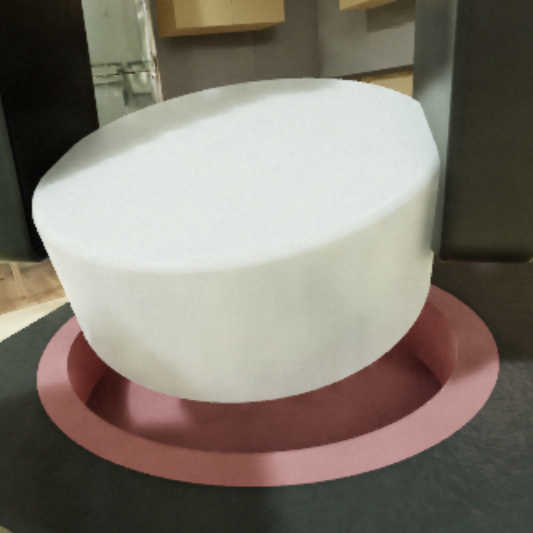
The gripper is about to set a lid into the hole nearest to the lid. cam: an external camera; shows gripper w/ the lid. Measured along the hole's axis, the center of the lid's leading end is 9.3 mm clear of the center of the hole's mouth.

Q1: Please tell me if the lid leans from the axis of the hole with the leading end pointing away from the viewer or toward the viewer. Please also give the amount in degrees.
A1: 18° away
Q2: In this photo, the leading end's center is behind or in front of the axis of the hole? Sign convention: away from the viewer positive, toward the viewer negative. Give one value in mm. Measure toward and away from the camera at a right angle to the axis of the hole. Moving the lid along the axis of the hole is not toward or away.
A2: -0.5
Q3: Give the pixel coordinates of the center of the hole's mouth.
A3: (248, 323)
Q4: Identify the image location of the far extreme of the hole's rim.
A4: (242, 264)
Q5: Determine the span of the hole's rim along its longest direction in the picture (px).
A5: 392
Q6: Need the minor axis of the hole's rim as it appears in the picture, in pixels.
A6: 188
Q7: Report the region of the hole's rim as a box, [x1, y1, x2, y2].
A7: [67, 263, 457, 452]
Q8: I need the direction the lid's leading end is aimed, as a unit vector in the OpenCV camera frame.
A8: [0.21, 0.79, 0.57]
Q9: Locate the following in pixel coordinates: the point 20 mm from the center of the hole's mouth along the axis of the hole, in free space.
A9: (234, 181)
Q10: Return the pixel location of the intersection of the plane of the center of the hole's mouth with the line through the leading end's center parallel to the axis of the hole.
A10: (246, 325)
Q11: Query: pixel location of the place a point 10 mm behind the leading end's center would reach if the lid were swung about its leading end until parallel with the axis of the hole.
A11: (233, 187)
